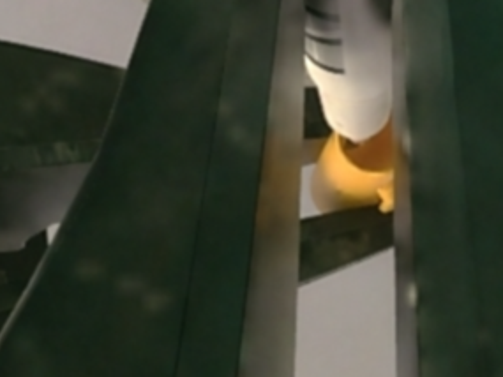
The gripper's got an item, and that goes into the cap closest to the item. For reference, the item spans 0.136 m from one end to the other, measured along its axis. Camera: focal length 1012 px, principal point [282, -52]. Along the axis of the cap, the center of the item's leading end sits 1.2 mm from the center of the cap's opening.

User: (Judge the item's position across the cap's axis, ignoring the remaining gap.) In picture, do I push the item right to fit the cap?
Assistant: Yes
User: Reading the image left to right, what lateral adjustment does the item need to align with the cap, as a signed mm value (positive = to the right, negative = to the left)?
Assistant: +2 mm
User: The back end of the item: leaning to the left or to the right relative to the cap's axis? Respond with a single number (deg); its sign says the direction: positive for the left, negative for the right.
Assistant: +7
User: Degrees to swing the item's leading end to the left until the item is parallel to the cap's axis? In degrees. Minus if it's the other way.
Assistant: +7
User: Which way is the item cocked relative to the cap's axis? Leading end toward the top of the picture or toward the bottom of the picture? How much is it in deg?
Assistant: 1 degree down
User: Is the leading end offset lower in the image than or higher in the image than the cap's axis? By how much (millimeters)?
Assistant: 0 mm
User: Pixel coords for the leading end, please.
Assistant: [359, 137]
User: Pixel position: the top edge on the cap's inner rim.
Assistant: [374, 103]
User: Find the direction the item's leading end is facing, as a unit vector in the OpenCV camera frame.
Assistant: [0.08, 0.40, 0.91]
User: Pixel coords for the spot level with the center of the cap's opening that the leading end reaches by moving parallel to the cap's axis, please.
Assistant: [358, 139]
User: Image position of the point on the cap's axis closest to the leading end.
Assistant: [376, 134]
